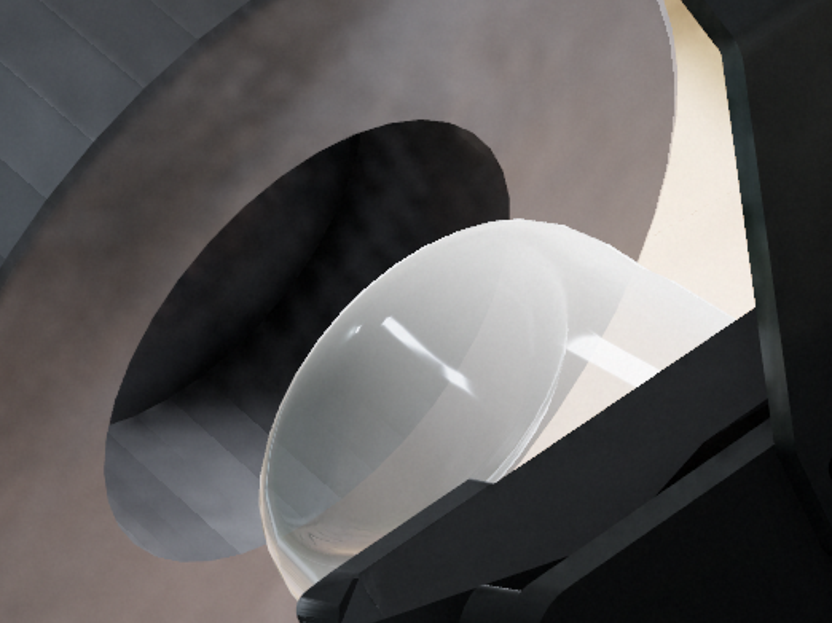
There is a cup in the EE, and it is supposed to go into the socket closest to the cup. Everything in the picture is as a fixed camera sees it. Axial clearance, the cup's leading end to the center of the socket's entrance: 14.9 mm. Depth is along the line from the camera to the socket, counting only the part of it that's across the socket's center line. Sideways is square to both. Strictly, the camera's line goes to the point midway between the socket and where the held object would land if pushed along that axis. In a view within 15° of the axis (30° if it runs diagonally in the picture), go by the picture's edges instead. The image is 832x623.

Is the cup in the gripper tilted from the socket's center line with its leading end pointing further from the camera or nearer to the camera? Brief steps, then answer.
If it were straight, the cup would be seen about 60° from end-on
It's seen about 56° from end-on
Its tail end leans 60 - 56 = 4° nearer to the camera, so its leading end points further from the camera
Answer: further
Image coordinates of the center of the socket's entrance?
[312, 346]
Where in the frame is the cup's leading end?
[422, 397]
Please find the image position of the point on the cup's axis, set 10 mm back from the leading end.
[481, 448]
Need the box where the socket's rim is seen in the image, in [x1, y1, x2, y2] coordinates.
[104, 120, 509, 561]
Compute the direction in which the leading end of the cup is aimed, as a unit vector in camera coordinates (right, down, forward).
[-0.62, -0.56, 0.54]
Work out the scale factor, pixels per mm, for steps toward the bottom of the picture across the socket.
9.2
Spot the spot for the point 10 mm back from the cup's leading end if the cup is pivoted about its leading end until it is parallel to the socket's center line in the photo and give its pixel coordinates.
[484, 451]
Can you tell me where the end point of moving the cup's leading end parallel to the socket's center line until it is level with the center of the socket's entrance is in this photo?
[331, 320]
